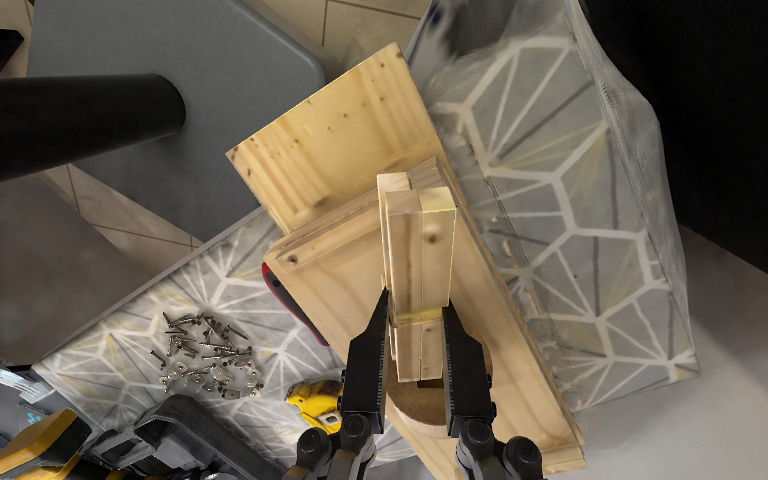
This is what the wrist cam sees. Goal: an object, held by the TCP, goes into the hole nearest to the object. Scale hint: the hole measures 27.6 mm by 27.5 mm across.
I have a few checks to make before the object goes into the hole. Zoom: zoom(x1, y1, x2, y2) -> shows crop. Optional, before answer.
zoom(320, 200, 510, 390)
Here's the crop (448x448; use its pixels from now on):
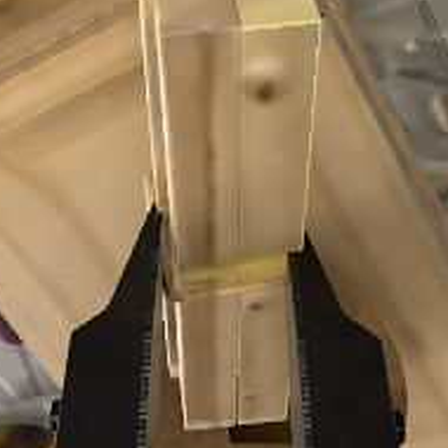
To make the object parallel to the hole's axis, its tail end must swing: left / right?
left
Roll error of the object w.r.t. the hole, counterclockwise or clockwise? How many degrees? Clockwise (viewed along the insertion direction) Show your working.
Across its leading end, its midline runs from [170, 380] to [276, 369]
Matched to the hole, that would run from [170, 373] to [277, 377]
So it's rolled about 8° counterclockwise
Answer: counterclockwise, 8°
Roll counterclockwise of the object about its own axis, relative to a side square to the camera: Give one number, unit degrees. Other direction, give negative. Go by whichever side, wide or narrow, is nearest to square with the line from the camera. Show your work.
Across its leading end, its midline runs from [170, 380] to [276, 369]
Square to the camera, that would run from [170, 373] to [277, 376]
So it's rolled about 8° counterclockwise
Answer: +8
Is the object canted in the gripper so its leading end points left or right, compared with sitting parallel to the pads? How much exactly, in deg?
0°
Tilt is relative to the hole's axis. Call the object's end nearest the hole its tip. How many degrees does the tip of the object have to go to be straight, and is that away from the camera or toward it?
10°, away from the camera
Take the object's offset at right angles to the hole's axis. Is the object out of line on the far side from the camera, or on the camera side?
On the far side from the camera, 1.7 mm.
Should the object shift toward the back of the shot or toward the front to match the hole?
Toward the front
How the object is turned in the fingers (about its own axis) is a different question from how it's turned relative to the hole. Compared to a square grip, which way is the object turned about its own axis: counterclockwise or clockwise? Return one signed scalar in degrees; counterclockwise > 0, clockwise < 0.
+8
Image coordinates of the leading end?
[223, 375]
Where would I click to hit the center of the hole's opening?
[270, 384]
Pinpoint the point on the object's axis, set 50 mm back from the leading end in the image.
[223, 244]
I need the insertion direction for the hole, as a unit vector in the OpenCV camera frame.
[0.16, 0.60, 0.78]
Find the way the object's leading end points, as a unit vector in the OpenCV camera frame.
[0.06, 0.75, 0.66]
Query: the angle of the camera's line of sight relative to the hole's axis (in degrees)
18°
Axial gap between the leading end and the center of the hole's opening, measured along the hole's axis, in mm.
7.6 mm
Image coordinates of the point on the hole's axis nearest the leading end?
[269, 374]
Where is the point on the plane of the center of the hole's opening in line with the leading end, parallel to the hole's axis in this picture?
[226, 385]
